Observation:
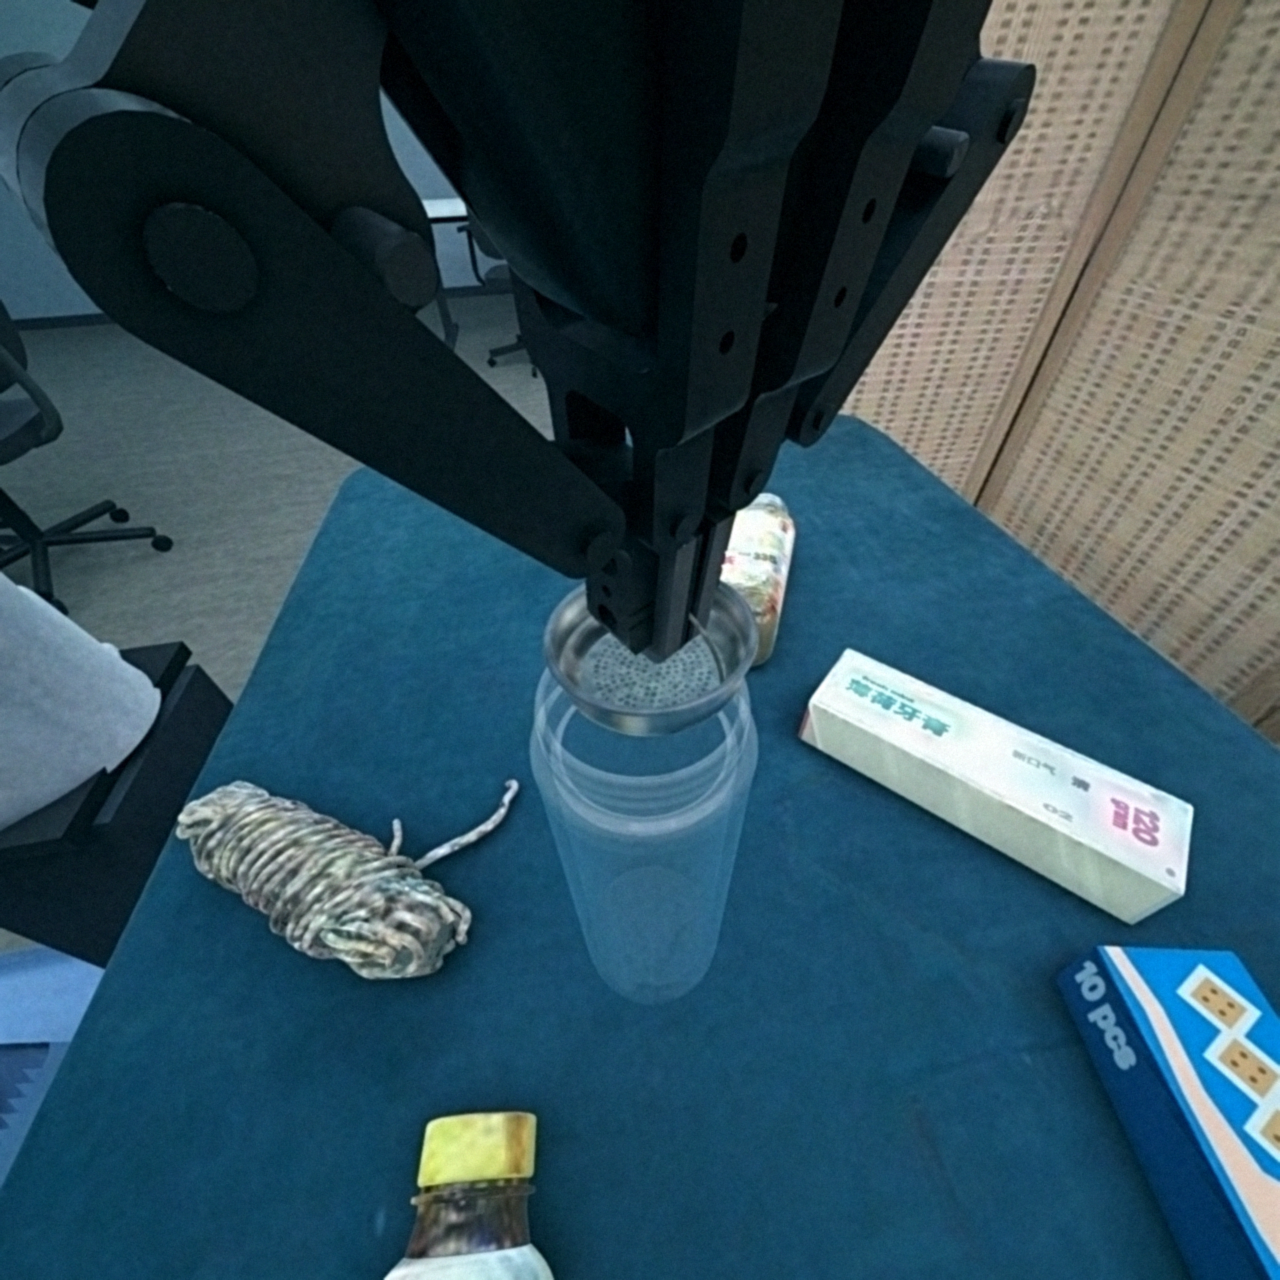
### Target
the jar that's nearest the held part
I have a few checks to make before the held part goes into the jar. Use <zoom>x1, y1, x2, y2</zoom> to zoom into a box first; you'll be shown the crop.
<zoom>430, 470, 780, 820</zoom>
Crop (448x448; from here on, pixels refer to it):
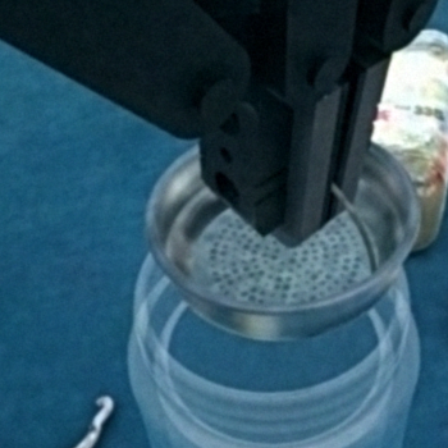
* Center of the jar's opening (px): (270, 281)
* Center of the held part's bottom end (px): (284, 256)
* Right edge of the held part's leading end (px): (390, 250)
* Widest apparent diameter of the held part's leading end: 212 px
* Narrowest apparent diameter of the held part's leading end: 158 px
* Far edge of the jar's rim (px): (269, 196)
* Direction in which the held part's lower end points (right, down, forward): [0.07, 0.71, 0.70]
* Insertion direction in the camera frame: [0.03, 0.72, 0.69]
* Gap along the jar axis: 8 mm
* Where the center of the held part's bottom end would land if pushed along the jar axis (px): (285, 282)
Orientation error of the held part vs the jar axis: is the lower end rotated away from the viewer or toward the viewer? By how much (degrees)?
1 deg away
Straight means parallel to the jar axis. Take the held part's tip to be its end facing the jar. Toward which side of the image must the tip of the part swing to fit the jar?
Left
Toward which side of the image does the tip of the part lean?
Right
